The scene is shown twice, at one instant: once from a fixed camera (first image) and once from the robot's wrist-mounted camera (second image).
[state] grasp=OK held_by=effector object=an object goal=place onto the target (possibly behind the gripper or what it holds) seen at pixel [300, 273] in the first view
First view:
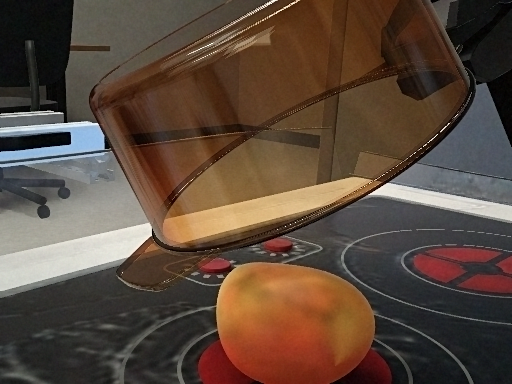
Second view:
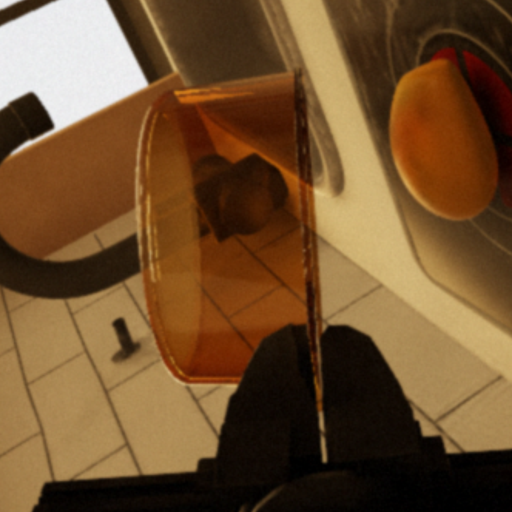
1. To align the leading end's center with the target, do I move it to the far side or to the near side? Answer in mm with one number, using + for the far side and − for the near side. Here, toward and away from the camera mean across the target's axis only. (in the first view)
-0.4

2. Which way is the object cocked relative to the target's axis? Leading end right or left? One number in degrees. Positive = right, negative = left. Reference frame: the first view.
+28

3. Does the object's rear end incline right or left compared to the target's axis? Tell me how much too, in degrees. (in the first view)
left, 28°

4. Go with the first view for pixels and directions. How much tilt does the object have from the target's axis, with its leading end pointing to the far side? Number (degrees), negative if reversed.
+11

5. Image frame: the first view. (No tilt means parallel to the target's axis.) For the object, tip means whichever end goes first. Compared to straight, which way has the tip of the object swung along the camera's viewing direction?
Away from the camera
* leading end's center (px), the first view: [305, 152]
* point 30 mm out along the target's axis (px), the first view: [306, 157]
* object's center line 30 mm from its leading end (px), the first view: [248, 42]
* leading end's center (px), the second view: [313, 229]
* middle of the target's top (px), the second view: [408, 174]
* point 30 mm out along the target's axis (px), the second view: [318, 227]
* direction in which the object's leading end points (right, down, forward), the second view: [1.00, -0.07, 0.00]
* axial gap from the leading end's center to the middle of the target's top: 31.3 mm
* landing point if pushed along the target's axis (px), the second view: [408, 173]
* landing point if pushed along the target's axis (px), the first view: [299, 272]
